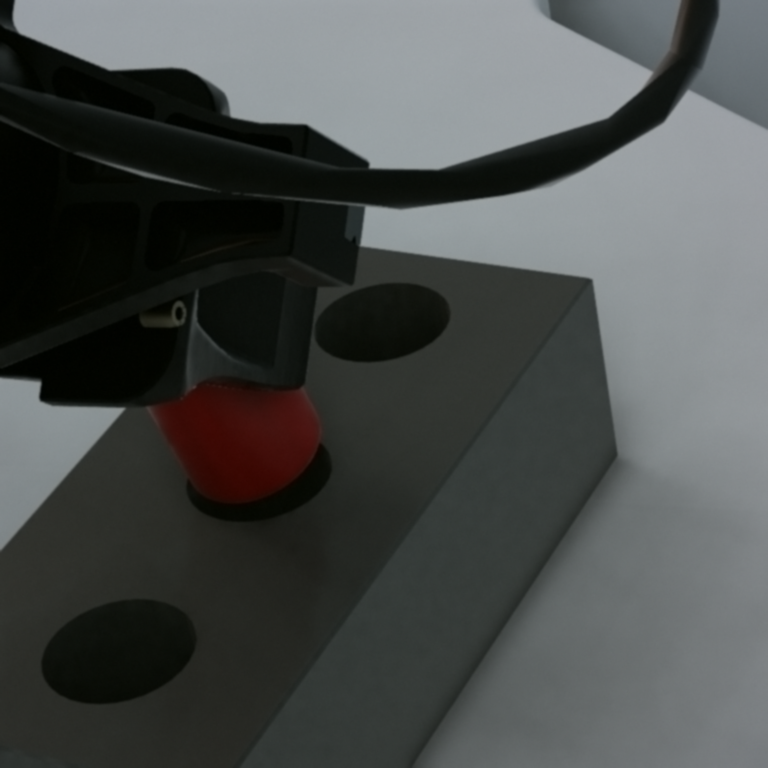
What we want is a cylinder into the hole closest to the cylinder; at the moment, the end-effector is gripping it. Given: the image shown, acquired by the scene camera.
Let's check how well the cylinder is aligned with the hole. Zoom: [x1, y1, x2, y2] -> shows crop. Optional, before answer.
[150, 300, 400, 550]
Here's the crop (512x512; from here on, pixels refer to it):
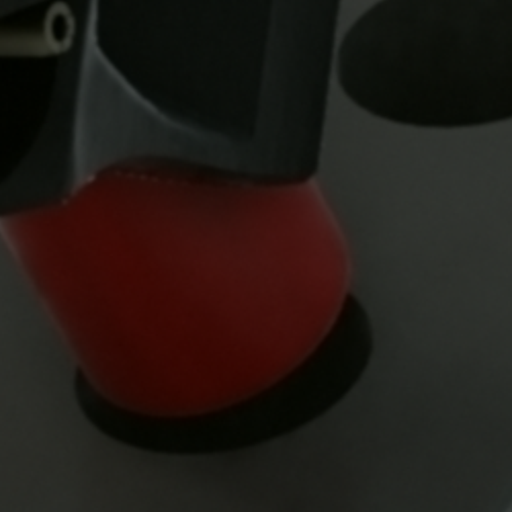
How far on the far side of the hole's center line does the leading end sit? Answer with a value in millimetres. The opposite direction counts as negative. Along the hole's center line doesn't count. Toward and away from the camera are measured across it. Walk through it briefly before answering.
Leading end at [218, 312], hole at [223, 359]
Gap along the axis ≈ 5.5 mm
Pushed straight in, it lands at [229, 358]
Its miss has a component of 1.1 px nearer to the camera
Scale that way ≈ 6.32 px/mm
Offset = 1.1 / 6.32 = 0.2 mm
=> -0.2
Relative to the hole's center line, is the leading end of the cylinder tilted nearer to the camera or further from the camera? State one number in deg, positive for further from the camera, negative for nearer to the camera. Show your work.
If it were straight, the cylinder would be seen about 55° from end-on
It's seen about 50° from end-on
Its top leans 55 - 50 = 5° nearer to the camera, so its leading end points further from the camera
=> +5
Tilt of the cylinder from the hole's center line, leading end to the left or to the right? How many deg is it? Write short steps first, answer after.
Leading end at [218, 312]
10 mm back along its center line: [177, 239]
If it were straight, that would be at [197, 225]
The difference has a component of 23.4 px to the left
At about 10.97 px/mm, that's 23.4 / 10.97 = 2.1 mm
Its top leans asin(2.1 / 10) = 12° that way, so its leading end points to the right
=> 12 deg right
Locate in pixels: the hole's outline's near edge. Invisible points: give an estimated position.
[244, 447]
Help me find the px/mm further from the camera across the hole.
6.3
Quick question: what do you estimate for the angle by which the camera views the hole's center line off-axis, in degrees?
54
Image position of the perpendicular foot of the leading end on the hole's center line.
[212, 312]
